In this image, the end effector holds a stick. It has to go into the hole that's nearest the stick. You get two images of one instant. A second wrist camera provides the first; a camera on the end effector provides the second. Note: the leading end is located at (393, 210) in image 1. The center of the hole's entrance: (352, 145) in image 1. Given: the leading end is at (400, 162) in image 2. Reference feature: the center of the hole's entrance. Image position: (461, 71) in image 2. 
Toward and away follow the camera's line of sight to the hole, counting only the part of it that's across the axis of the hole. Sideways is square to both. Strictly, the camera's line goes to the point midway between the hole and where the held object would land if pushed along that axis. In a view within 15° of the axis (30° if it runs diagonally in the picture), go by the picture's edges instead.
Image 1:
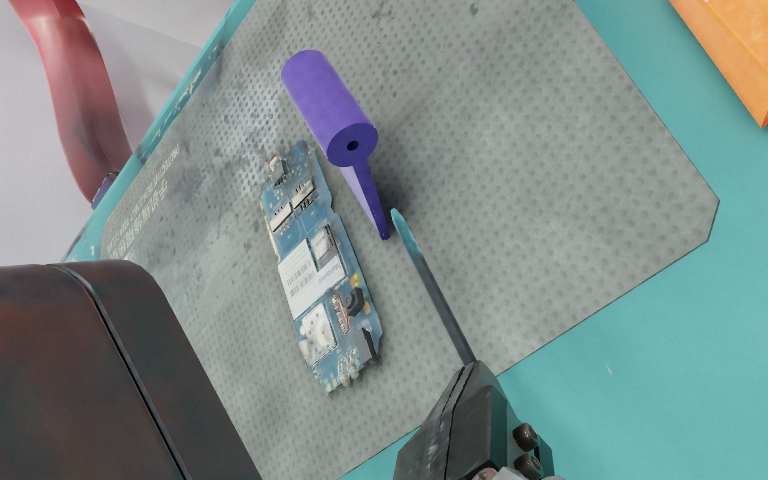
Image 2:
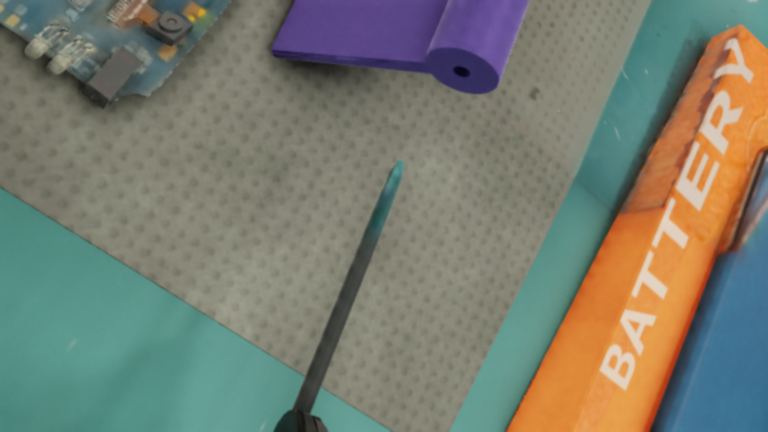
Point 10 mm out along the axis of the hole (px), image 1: (365, 164)
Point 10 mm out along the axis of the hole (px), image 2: (448, 105)
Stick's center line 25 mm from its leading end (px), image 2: (363, 253)
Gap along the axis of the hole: 27 mm
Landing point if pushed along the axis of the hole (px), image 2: (437, 71)
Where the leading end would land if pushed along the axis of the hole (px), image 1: (359, 157)

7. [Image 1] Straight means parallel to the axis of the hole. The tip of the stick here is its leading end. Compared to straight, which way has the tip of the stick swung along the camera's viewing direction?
Away from the camera

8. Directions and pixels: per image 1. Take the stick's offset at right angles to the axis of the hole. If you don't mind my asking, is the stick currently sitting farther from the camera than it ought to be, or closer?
farther

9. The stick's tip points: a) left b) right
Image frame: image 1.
b

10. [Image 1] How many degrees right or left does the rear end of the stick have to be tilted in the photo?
5° right.
